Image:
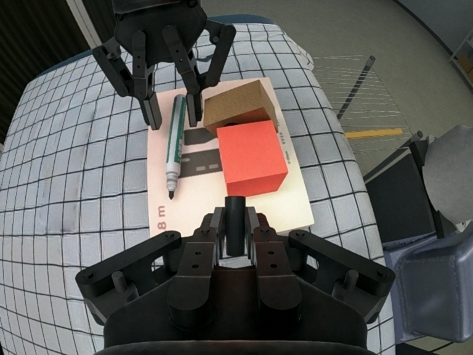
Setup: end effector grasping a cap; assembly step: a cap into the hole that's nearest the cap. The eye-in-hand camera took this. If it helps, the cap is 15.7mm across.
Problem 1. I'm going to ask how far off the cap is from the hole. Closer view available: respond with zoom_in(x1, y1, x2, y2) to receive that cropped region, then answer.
zoom_in(140, 80, 340, 280)
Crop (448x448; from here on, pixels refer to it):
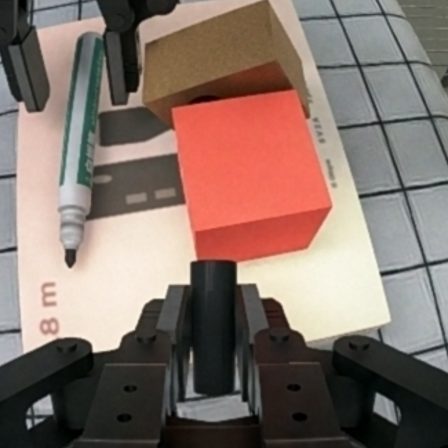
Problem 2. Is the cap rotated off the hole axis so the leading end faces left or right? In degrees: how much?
right, 1.9°
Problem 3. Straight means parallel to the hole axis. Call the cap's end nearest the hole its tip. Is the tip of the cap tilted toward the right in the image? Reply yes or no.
yes
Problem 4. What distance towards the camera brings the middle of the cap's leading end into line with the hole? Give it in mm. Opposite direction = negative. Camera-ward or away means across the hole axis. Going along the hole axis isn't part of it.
-10
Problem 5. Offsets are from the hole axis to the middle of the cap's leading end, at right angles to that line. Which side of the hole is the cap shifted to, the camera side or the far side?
The camera side, 10 mm.
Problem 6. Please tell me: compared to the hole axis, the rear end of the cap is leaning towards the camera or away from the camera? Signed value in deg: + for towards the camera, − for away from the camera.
-8.8
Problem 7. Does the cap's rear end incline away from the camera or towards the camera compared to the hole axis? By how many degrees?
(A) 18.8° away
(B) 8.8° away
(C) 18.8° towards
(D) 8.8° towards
B
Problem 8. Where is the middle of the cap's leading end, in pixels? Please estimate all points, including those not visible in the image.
(213, 262)
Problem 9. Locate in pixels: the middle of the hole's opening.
(207, 107)
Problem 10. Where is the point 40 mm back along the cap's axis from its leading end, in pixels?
(214, 382)
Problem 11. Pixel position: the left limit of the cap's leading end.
(189, 262)
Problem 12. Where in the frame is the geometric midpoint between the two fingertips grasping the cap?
(213, 320)
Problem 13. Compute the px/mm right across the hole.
2.4
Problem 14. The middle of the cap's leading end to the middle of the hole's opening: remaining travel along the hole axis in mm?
68 mm
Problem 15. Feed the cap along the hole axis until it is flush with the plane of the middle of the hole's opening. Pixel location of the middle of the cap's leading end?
(207, 93)
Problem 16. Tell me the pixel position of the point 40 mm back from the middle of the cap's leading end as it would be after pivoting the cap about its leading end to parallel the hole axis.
(218, 383)
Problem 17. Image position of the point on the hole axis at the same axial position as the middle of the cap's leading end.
(213, 269)
